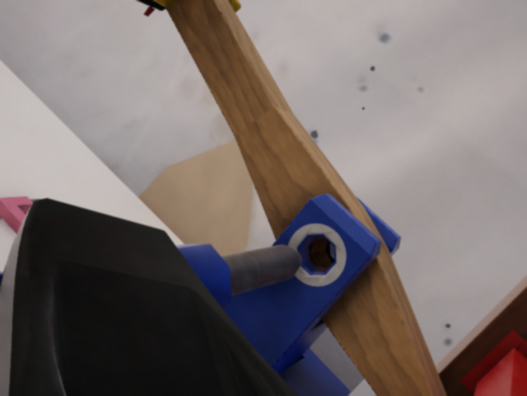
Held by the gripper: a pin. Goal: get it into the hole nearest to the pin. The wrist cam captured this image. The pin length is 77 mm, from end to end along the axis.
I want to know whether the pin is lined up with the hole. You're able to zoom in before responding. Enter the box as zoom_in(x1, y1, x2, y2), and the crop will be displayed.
zoom_in(200, 190, 340, 330)
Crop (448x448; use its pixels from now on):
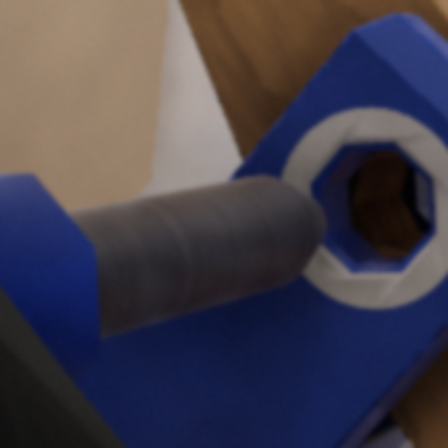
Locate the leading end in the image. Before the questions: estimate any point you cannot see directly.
(300, 223)
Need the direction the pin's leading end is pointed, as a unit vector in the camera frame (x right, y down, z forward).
[0.54, -0.03, 0.84]
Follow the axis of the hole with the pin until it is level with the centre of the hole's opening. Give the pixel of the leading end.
(325, 217)
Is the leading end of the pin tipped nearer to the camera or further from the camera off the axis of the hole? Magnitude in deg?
8° nearer
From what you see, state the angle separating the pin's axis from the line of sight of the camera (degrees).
31
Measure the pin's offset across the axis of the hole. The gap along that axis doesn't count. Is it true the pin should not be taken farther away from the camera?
Yes
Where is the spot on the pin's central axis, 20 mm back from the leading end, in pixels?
(144, 260)
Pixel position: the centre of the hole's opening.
(371, 207)
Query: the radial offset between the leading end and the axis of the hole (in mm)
4
